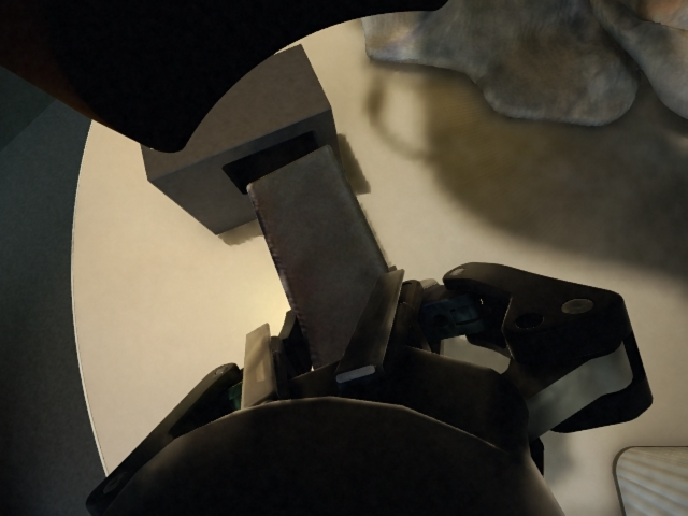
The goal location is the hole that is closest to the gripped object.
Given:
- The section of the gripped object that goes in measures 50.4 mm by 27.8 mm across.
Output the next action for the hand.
Tilt the gripped object's tail end 5.3° to the near side, pivoting on its leading end. Turn it 8.8° clockwise, as seen from its tail end. Move the gripped object 8 mm left. Then guide it straight in.

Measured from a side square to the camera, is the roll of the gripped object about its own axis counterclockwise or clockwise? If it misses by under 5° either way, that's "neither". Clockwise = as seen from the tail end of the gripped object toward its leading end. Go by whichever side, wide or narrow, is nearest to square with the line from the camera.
counterclockwise

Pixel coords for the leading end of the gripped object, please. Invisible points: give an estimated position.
[294, 173]

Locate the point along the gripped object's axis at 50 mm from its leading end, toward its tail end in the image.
[327, 253]

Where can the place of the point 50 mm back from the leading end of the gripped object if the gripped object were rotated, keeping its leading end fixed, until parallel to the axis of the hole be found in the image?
[325, 251]

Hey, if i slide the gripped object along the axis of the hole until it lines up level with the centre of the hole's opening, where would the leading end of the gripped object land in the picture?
[289, 159]

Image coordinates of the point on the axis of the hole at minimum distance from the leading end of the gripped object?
[282, 179]
